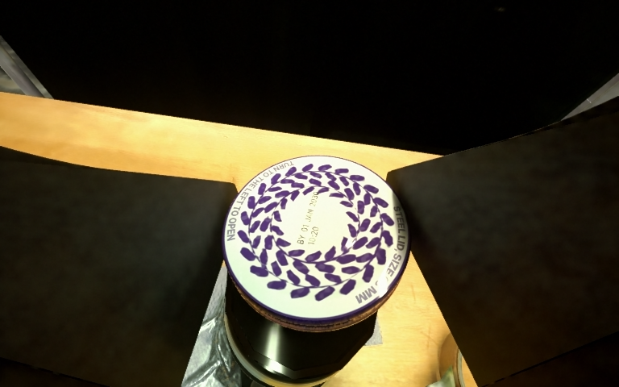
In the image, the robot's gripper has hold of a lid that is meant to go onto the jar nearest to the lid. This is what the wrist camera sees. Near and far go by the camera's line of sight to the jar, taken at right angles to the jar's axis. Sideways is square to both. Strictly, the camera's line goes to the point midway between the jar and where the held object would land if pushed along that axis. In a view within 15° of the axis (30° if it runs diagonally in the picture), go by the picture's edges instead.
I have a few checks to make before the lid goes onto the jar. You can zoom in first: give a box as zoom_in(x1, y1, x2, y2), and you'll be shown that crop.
zoom_in(160, 7, 540, 387)
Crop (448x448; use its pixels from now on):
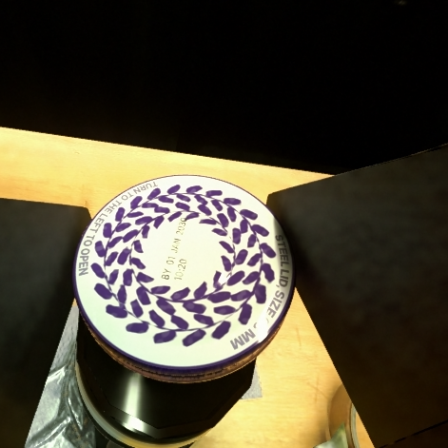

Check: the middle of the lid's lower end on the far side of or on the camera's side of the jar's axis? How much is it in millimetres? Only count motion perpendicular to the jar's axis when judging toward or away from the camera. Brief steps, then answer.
Lower end at (182, 263), jar at (171, 321)
Gap along the axis ≈ 12.4 mm
Pushed straight on, it lands at (177, 278)
Its miss has a component of 41.0 px away from the camera
Scale that way ≈ 2.82 px/mm
Offset = 41.0 / 2.82 = 14.5 mm
Answer: 14.5 mm to the far side

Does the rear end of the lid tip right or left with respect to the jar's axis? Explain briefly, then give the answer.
Lower end at (182, 263)
10 mm back along its center line: (181, 247)
If it were straight, that would be at (188, 249)
The difference has a component of 7.0 px left
At about 3.41 px/mm, that's 7.0 / 3.41 = 2.1 mm
Its rear end leans asin(2.1 / 10) = 12° that way, so its lower end points right
Answer: left
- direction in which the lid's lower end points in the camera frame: [0.06, 0.61, 0.79]
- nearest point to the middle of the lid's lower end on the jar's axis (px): (177, 310)
